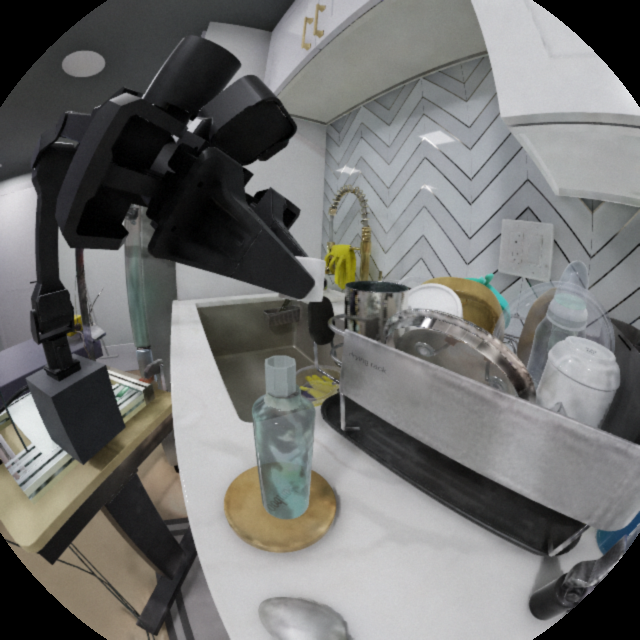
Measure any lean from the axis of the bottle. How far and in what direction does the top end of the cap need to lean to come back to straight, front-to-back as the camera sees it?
7.6° toward the camera

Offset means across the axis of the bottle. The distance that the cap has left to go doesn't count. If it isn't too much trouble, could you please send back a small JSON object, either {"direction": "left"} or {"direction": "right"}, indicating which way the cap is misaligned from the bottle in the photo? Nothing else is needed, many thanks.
{"direction": "right"}

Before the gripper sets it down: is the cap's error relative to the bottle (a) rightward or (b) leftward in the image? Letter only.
a

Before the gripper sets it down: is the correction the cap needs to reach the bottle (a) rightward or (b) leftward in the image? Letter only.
b

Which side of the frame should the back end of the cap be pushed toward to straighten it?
Left

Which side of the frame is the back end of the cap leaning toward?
Right

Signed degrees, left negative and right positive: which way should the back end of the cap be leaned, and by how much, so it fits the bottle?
-4.4°

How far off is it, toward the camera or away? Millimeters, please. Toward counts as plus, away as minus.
-3 mm

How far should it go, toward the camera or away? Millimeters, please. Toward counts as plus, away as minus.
+3 mm

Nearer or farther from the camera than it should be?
farther
